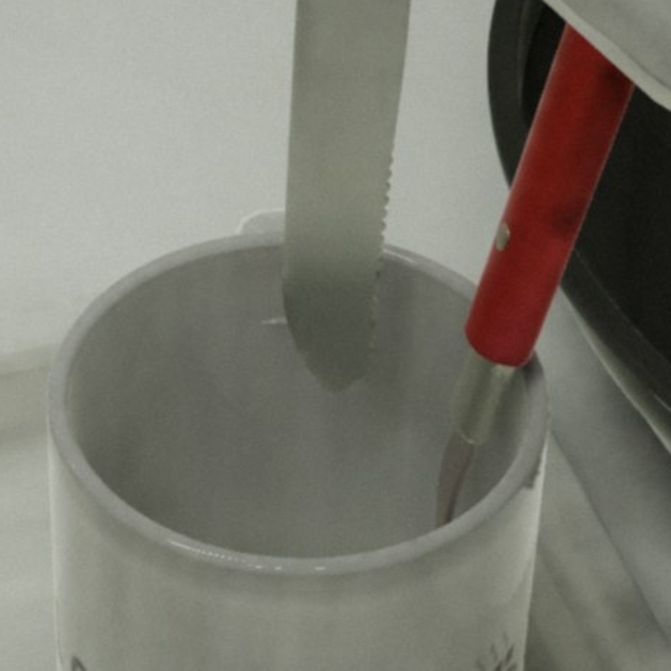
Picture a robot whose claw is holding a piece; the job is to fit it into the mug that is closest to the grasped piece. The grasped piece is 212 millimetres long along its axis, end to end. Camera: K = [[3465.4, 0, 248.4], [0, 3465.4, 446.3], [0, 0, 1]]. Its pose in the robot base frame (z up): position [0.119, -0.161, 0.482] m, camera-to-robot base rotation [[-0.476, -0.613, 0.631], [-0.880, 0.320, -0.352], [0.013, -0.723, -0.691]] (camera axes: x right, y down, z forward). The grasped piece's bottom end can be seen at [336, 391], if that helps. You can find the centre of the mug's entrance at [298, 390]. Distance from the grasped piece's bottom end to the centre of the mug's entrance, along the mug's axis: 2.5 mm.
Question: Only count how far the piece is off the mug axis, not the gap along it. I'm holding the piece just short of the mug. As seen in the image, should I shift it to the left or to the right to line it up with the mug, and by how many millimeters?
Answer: To the left, 6 mm

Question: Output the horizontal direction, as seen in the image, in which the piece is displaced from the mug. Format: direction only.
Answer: right

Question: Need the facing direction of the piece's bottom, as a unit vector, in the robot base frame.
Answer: [0.09, -0.02, -1.00]

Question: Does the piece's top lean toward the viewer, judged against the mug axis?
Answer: yes

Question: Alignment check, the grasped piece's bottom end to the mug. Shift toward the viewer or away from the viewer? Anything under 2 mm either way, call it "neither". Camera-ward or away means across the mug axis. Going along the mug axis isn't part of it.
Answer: away

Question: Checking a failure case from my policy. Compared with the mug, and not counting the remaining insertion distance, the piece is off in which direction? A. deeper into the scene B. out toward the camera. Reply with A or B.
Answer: B

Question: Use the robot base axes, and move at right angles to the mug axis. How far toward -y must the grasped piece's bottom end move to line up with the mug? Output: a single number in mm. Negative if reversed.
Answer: -4

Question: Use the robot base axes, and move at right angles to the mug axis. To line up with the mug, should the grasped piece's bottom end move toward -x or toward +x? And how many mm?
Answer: +x, 5 mm

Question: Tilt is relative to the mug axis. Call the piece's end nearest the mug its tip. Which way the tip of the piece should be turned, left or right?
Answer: It should be turned to the right.

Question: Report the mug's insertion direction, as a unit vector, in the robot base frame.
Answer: [0.00, 0.00, -1.00]
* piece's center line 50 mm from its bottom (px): [354, 170]
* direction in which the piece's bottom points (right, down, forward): [-0.04, 0.65, 0.76]
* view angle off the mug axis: 47°
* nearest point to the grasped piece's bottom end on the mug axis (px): [298, 378]
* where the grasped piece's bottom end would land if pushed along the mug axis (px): [335, 403]
